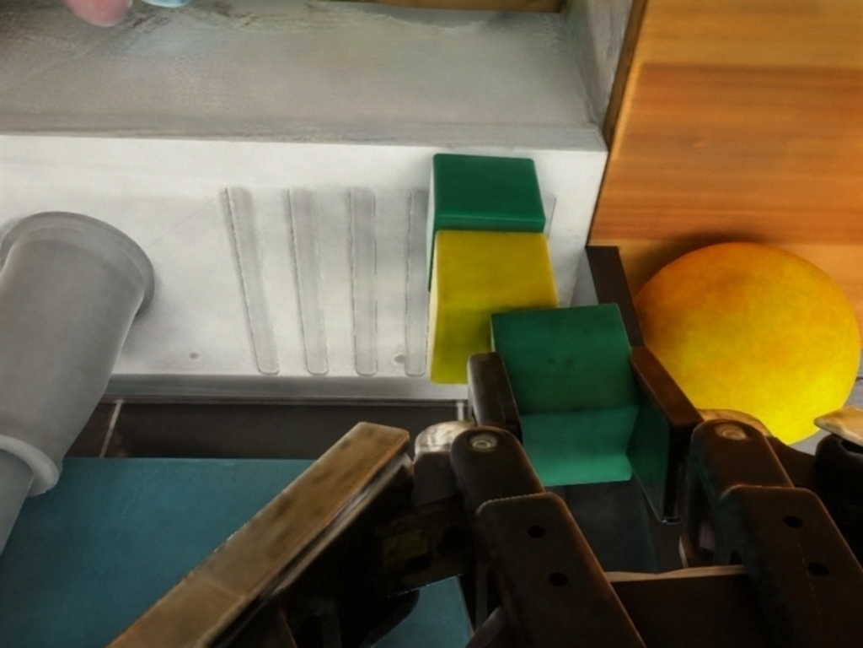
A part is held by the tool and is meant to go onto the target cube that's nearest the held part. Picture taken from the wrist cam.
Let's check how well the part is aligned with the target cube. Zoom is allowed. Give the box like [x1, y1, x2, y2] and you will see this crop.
[310, 160, 710, 560]
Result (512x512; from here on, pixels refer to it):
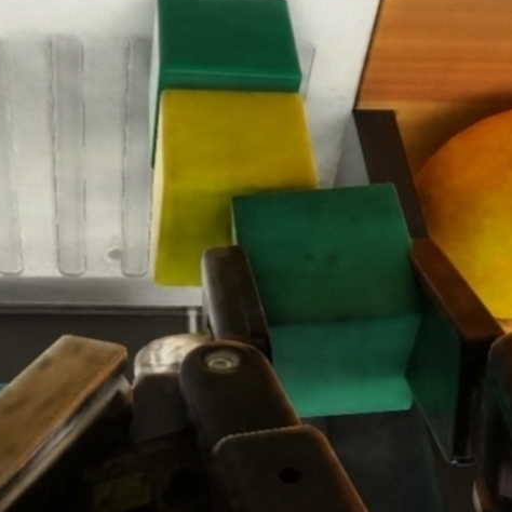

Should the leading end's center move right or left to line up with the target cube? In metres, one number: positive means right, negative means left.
-0.014

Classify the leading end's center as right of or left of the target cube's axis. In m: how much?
right, 0.014 m

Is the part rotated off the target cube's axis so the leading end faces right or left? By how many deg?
left, 1°

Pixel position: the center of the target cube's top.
(232, 243)

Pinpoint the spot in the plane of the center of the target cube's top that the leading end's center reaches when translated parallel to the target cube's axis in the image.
(307, 231)

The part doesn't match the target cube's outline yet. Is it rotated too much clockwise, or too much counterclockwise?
It's rotated too much counterclockwise.

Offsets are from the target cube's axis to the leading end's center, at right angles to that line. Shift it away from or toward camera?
Away

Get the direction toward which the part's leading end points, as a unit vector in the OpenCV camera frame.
[-0.04, -0.73, 0.68]

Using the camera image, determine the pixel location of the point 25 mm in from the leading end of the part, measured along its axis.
(330, 350)

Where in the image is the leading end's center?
(309, 241)

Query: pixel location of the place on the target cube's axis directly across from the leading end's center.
(233, 254)

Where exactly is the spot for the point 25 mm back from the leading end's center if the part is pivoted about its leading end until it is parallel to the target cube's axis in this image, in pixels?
(327, 350)

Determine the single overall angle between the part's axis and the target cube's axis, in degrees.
1°
